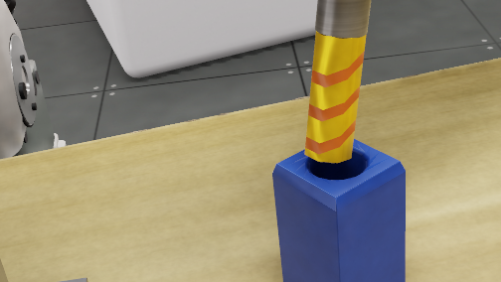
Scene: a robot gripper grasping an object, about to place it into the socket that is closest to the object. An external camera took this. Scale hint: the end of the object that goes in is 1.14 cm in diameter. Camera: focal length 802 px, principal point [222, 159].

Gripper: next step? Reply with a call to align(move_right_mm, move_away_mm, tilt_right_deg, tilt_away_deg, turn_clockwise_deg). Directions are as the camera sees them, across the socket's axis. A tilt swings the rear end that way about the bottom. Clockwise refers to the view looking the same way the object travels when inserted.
align(2.3, 2.1, -8, -8, 0)
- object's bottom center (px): [327, 153]
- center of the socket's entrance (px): [337, 162]
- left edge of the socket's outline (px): [307, 163]
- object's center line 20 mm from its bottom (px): [336, 76]
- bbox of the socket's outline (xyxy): [307, 146, 367, 178]
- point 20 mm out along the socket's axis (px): [333, 91]
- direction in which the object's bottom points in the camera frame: [-0.04, 0.90, 0.42]
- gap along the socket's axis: 4.1 mm
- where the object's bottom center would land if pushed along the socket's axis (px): [328, 167]
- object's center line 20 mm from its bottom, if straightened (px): [323, 81]
